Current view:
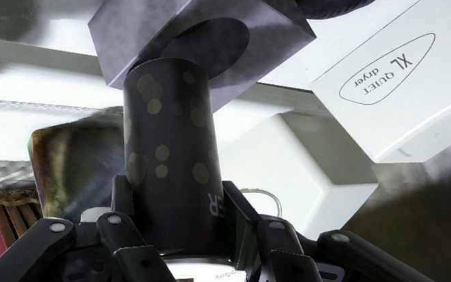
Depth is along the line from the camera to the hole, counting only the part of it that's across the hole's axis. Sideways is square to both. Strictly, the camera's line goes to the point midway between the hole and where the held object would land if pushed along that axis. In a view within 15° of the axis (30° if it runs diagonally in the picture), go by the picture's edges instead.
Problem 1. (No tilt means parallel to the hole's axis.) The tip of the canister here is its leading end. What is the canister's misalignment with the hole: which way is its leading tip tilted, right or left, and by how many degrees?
Right, 12.2 degrees
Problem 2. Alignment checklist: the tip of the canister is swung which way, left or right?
right
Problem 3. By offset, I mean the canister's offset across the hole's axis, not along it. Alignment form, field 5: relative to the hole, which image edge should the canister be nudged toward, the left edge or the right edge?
Right edge
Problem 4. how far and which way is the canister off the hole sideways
21.1 mm left
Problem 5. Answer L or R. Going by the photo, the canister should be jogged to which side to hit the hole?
R
